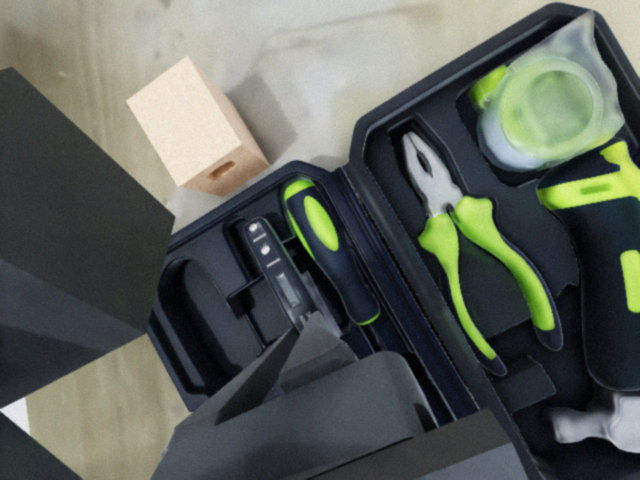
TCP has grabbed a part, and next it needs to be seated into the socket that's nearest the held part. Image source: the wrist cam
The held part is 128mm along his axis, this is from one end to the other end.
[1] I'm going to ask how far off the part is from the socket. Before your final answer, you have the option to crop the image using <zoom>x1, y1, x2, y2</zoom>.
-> <zoom>150, 70, 390, 310</zoom>
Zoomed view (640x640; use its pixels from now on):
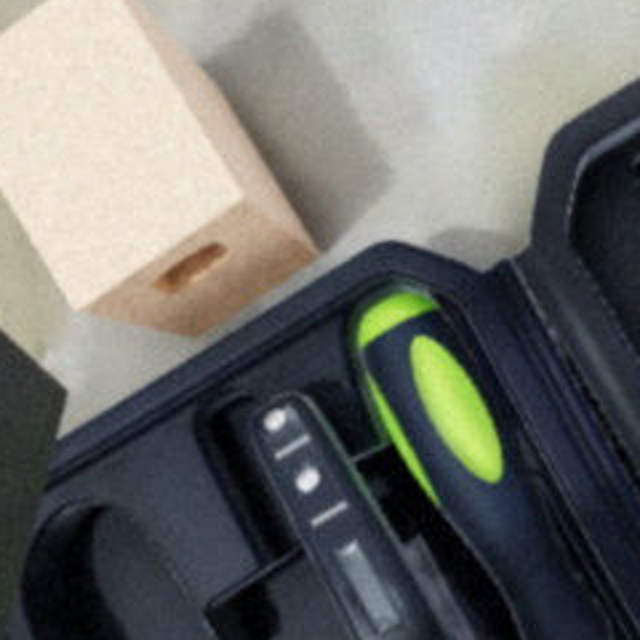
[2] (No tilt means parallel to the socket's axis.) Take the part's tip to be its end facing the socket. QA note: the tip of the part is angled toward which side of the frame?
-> Right
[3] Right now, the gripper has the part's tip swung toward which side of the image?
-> Right
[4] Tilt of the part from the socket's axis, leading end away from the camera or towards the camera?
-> Away
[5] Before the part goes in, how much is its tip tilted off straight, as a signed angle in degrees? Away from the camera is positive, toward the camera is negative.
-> +8°
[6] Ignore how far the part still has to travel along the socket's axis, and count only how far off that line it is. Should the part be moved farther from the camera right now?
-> No
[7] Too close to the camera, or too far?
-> Too far.
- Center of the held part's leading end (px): (274, 402)
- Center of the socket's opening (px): (192, 268)
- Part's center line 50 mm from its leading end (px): (386, 605)
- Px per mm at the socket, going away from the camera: 1.8
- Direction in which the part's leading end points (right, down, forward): [-0.50, -0.85, 0.16]
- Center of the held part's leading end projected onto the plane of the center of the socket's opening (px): (195, 274)
